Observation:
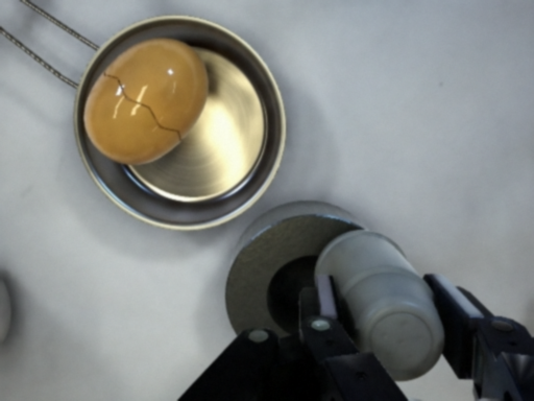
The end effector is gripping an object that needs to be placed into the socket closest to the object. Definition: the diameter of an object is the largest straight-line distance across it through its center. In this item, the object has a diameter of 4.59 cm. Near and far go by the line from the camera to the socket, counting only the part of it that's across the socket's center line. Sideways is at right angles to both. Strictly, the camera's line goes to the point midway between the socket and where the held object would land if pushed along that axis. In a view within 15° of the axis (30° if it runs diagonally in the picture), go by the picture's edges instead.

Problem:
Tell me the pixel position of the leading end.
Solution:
[360, 275]
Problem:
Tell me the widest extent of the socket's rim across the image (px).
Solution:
91 px
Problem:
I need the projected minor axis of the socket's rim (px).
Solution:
82 px
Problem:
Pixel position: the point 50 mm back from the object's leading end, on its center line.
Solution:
[384, 315]
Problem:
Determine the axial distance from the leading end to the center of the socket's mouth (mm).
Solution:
5 mm
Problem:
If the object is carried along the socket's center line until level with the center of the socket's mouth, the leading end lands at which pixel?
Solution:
[358, 271]
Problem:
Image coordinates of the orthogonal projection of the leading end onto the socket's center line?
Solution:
[313, 302]
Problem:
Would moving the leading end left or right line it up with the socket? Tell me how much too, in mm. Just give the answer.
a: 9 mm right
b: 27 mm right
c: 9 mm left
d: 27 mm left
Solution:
d
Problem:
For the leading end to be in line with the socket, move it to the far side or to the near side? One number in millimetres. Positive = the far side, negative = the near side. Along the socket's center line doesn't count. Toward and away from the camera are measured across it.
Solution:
5
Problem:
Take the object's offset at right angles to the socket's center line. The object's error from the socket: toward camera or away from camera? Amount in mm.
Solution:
Toward camera, 5 mm.
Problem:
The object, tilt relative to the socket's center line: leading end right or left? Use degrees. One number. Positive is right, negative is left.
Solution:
1.2
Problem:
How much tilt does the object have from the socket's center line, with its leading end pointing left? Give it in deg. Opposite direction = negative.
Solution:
-1.2
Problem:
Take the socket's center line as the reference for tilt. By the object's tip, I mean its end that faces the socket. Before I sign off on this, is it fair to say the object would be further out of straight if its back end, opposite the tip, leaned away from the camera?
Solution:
No
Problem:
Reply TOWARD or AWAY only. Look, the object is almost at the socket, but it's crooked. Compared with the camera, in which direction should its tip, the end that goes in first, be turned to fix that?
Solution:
TOWARD
